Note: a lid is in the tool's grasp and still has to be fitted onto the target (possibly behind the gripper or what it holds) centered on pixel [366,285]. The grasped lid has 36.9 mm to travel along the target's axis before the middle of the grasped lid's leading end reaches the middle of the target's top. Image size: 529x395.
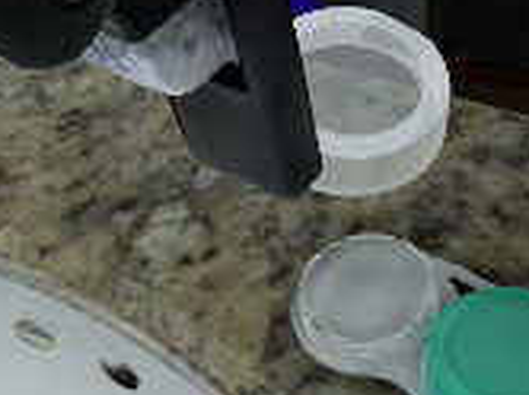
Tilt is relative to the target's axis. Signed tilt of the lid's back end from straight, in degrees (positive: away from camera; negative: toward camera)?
-12°
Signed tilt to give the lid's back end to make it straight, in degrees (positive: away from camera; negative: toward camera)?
+12°
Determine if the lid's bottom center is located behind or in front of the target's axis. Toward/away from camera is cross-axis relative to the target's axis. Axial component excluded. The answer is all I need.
behind
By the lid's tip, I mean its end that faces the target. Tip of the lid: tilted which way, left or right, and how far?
8° to the left
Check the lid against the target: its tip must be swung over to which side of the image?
Right
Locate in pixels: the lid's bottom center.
[348, 114]
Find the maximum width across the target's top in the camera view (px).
140 px
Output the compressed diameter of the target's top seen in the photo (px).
111 px
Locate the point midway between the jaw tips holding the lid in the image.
[322, 97]
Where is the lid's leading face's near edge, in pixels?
[355, 197]
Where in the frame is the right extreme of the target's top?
[437, 277]
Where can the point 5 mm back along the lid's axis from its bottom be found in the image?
[350, 93]
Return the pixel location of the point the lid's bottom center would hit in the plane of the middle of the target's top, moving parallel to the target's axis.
[365, 257]
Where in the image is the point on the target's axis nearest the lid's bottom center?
[349, 143]
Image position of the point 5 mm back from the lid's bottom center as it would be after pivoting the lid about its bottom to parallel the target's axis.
[345, 89]
